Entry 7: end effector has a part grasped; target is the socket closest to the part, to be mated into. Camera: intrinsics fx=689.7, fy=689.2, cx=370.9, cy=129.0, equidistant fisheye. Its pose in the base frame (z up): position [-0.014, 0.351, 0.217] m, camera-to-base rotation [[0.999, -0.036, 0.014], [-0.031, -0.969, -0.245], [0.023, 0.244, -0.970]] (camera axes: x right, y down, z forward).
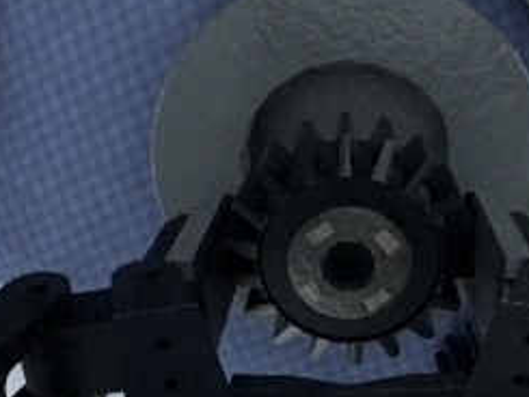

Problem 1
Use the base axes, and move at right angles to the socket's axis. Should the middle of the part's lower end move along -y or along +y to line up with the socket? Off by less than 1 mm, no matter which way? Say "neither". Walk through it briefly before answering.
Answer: Move right ≈ -0.7 mm, along [1.00, -0.06, 0.00]
Move farther from the camera ≈ -7.3 mm, along [-0.06, -1.00, 0.00]
y: -0.7 × -0.06 + -7.3 × -1.0 = 7.3 mm
=> +y
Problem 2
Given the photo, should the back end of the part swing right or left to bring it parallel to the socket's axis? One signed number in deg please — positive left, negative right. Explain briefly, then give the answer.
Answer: Leading end at (349, 223)
20 mm back along its center line: (349, 260)
If it were straight, that would be at (349, 259)
The difference has a component of 0.5 px right
At about 4.98 px/mm, that's 0.5 / 4.98 = 0.1 mm
Its back end leans asin(0.1 / 20) = 0° that way
=> 0
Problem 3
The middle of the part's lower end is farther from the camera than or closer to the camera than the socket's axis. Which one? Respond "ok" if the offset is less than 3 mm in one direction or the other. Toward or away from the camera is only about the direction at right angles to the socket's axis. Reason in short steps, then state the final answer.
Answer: Leading end at (349, 223), socket at (348, 168)
Gap along the axis ≈ 18.1 mm
Pushed straight in, it lands at (350, 196)
Its miss has a component of 27.5 px farther from the camera
Scale that way ≈ 3.77 px/mm
Offset = 27.5 / 3.77 = 7.3 mm
=> Farther
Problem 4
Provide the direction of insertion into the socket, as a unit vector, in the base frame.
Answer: [0.00, 0.00, -1.00]
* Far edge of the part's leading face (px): (347, 321)
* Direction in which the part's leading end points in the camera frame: [-0.03, -0.25, 0.97]
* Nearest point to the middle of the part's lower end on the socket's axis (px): (347, 192)
